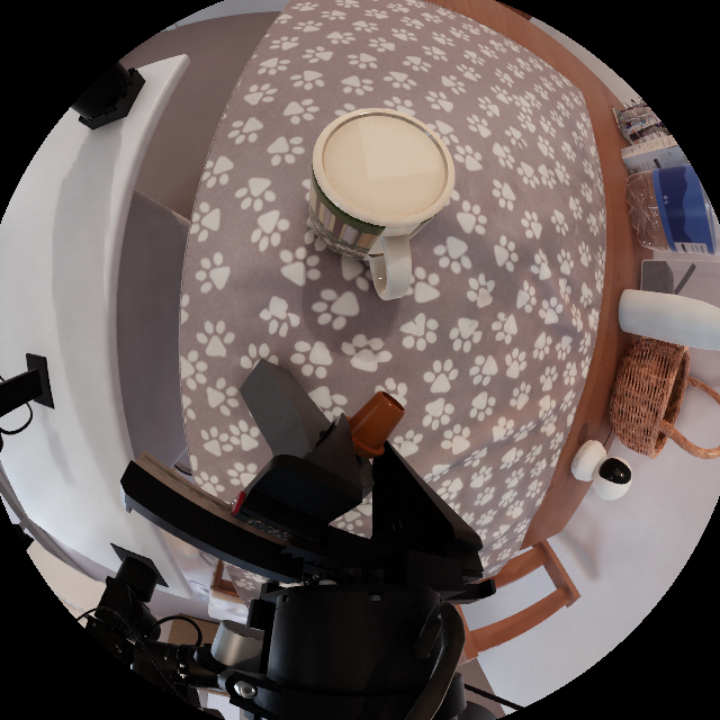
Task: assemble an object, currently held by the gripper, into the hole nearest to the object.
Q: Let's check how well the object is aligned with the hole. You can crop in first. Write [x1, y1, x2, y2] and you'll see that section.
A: [310, 370, 440, 500]
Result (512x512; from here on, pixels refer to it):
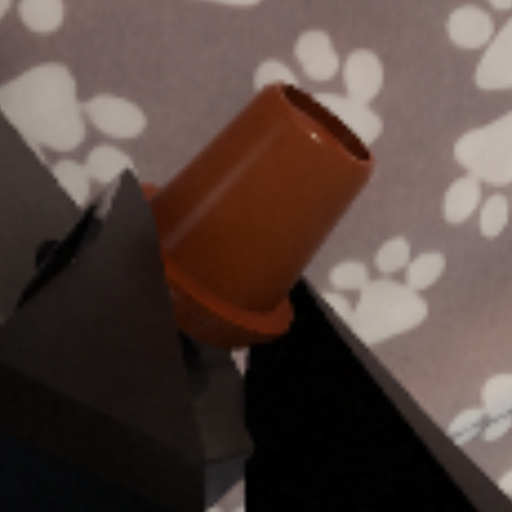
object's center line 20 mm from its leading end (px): (270, 188)
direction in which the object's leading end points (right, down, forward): [-0.61, 0.78, 0.16]
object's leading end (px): (183, 287)
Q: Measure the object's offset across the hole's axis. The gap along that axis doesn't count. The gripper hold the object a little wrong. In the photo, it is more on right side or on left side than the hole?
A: Right side
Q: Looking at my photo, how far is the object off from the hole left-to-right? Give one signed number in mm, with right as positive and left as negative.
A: +3 mm
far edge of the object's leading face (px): (205, 262)
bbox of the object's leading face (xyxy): [108, 223, 253, 353]
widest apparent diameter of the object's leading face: 182 px
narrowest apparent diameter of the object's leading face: 72 px
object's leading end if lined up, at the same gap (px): (162, 278)
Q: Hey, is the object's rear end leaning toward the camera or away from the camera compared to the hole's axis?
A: toward
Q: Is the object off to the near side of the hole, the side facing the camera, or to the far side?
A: far
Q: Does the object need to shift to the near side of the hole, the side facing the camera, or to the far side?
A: near
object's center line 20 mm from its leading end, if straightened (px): (274, 188)
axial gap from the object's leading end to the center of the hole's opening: 9 mm
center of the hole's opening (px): (124, 318)
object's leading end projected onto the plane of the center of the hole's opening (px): (145, 326)
